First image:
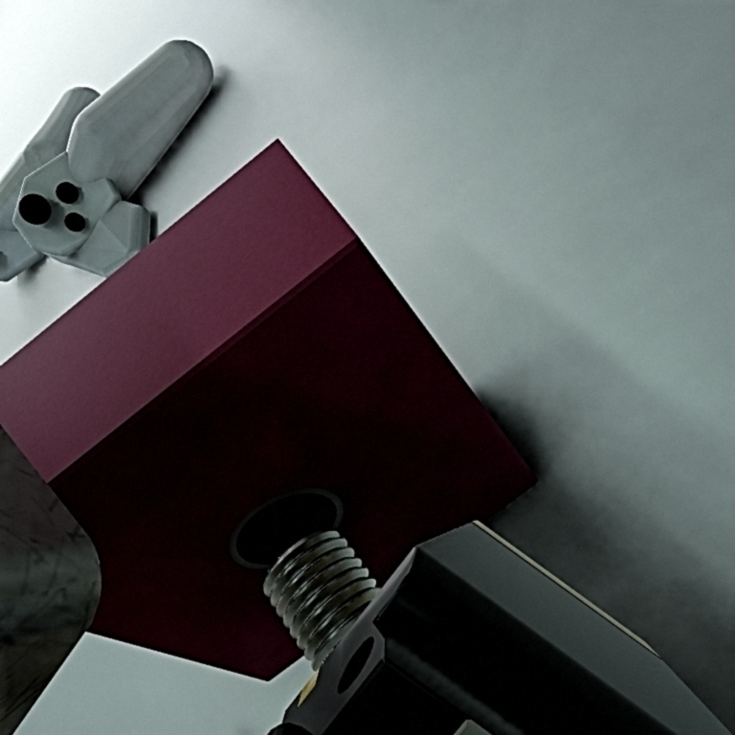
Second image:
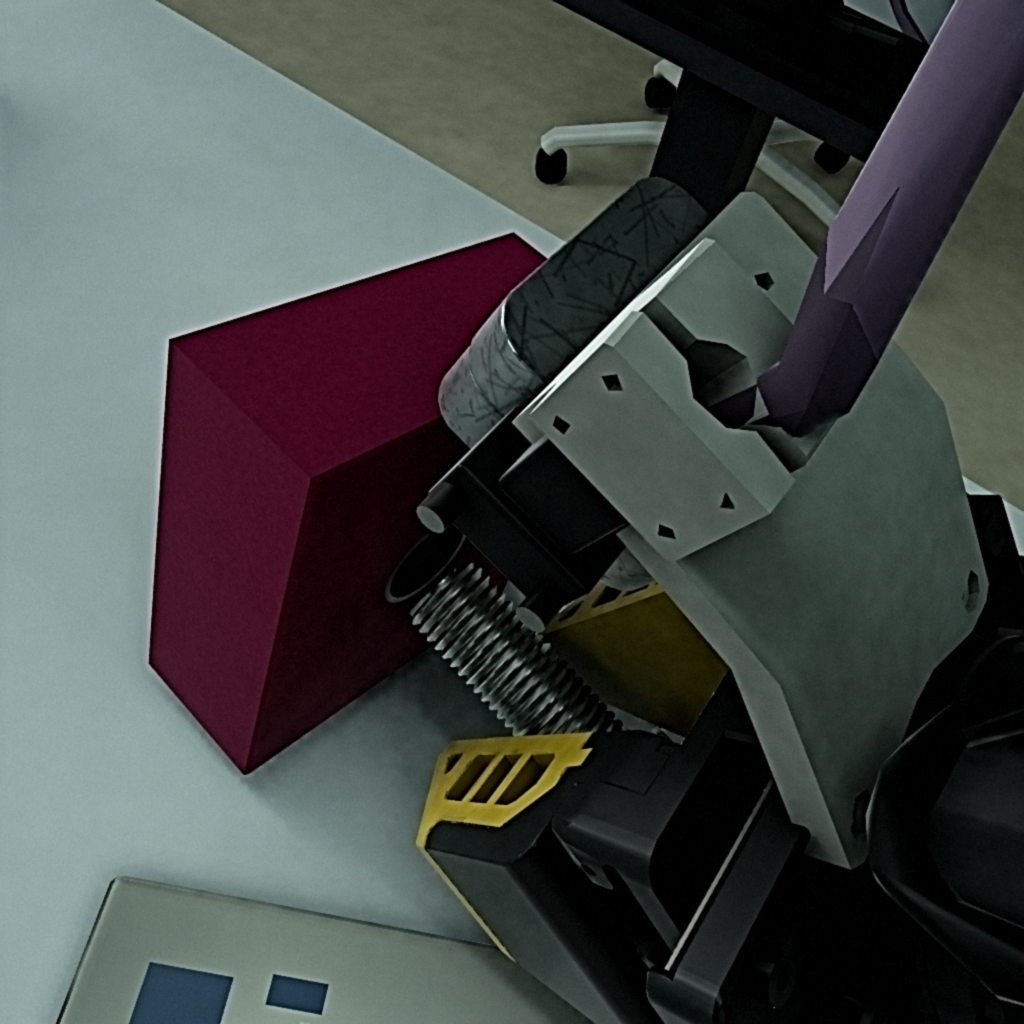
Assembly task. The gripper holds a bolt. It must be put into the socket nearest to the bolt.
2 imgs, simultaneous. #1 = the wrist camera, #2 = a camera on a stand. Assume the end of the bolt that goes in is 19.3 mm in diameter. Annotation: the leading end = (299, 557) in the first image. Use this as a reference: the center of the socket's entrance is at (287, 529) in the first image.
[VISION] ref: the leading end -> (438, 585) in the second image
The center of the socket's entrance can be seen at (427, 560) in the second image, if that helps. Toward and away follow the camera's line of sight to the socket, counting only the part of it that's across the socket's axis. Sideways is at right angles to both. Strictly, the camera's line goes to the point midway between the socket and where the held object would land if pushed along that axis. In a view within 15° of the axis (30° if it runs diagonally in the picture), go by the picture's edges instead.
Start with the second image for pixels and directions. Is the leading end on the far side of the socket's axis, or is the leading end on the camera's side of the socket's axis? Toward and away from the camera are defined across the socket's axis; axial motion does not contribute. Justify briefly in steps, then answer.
The second image: leading end at (438, 585), socket at (427, 560)
The first image: leading end at (299, 557), socket at (287, 529)
Let g be the gap along the axis, d the offset away from the second image's camera, and s the offset downward in the second image
s ≈ 2.3 mm
In the second image it looks 5.6 mm out along the axis: 0.94 g + 0.33 d = 5.6
In the first image it looks -0.1 mm across the axis (right is positive): 0.86 d - 0.52 s = -0.1
Solving: g = 5.5 mm, d = 1.3 mm
=> far side
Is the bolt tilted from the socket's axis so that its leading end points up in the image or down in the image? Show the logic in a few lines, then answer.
Leading end at (438, 585)
30 mm back along its center line: (531, 687)
If it were straight, that would be at (536, 680)
The difference has a component of 8.6 px down in the image
At about 4.72 px/mm, that's 8.6 / 4.72 = 1.8 mm
Its tail end leans asin(1.8 / 30) = 3° that way, so its leading end points up in the image
=> up
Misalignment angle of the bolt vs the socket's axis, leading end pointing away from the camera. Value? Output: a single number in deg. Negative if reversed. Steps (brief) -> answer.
If it were straight, the bolt would be seen about 72° from end-on
It's seen about 87° from end-on
Its tail end leans 87 - 72 = 15° away from the camera, so its leading end points towards the camera
=> -15
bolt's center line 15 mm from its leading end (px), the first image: (340, 618)
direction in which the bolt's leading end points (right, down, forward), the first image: [-0.59, -0.65, 0.48]
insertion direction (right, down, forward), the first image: [-0.41, -0.62, 0.67]
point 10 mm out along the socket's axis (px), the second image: (459, 590)
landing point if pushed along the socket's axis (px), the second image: (421, 569)
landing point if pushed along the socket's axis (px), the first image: (290, 536)
